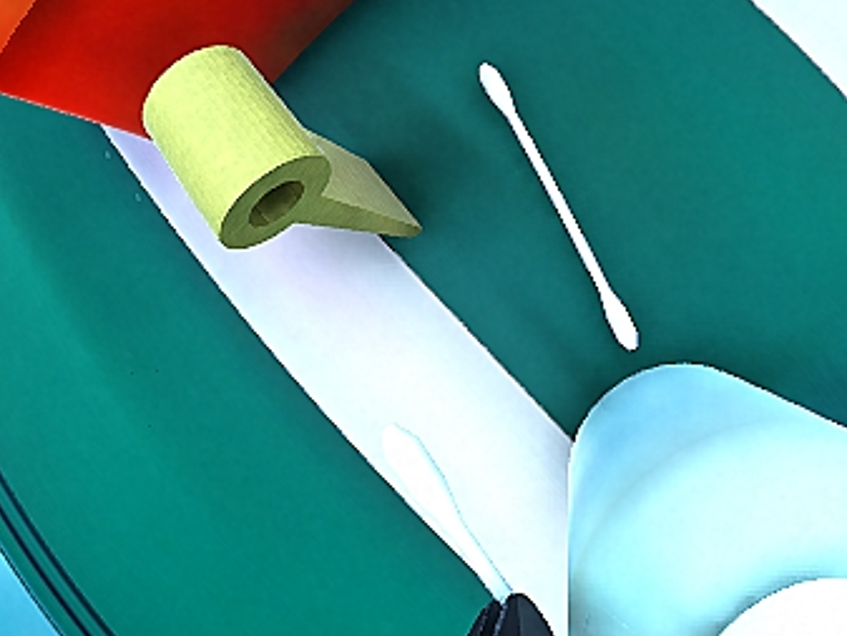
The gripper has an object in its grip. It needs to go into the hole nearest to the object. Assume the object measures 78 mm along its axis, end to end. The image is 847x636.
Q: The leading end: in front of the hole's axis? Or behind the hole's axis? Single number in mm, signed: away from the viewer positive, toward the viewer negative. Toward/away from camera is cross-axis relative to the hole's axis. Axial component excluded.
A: -3
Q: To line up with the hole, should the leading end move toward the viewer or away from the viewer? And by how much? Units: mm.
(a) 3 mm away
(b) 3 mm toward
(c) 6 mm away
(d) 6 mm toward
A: a
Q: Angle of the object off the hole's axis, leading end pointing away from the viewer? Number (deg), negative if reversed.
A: -1
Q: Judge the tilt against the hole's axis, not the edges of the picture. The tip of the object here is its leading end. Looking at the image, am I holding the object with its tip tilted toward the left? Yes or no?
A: No
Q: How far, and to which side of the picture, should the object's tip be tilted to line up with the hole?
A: 6° to the left
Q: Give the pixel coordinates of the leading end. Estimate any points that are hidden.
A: (387, 426)
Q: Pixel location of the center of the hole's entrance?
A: (276, 204)
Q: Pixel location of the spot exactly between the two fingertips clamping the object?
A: (517, 594)
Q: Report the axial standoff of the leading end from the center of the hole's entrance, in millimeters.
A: 33 mm
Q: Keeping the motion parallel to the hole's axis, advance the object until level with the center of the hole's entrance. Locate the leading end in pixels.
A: (235, 225)
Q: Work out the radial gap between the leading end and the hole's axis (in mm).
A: 7 mm
